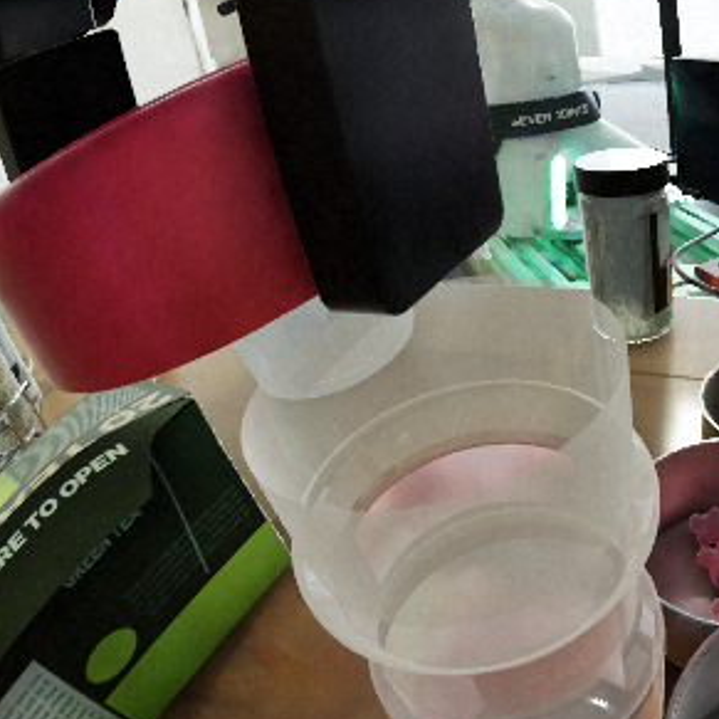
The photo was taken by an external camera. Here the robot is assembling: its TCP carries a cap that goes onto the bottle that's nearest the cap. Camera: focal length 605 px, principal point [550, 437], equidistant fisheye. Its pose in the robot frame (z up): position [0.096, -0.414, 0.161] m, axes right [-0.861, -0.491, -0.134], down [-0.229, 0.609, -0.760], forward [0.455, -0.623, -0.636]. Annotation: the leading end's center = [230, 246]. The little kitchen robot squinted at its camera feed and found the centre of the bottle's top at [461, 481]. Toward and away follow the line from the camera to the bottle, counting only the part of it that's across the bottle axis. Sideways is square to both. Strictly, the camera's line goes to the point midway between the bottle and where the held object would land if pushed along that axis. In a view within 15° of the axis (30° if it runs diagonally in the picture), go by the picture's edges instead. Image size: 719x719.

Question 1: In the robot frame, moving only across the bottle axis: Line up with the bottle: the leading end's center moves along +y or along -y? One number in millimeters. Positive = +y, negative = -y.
-5.9

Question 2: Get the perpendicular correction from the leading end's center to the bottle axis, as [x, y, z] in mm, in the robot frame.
[-21.4, -5.9, 0.0]

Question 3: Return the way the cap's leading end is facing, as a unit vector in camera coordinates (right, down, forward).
[0.16, 0.71, 0.69]

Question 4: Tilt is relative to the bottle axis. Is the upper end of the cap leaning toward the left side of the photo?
Yes

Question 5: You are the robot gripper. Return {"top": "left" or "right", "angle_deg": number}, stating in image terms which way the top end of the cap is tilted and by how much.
{"top": "left", "angle_deg": 3.1}

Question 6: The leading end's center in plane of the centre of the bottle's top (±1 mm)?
no

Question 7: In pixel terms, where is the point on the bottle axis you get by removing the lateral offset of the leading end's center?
[384, 224]

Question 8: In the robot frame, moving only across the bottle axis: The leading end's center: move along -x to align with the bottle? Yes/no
yes

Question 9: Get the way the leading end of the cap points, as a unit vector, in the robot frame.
[0.02, -0.08, -1.00]

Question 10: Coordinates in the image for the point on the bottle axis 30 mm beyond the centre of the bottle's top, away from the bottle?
[398, 272]

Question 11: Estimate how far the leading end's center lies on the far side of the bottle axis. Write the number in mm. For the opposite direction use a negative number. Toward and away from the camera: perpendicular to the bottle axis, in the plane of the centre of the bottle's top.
14.5

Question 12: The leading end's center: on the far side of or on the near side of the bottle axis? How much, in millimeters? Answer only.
far side, 14.5 mm

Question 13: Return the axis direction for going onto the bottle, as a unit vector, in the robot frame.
[0.00, 0.00, -1.00]

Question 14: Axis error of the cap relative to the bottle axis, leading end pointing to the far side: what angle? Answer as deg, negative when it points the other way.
3.3

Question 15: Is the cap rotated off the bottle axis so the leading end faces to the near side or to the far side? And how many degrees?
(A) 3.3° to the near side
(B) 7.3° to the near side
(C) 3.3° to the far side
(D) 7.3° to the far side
C

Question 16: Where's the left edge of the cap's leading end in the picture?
[53, 344]
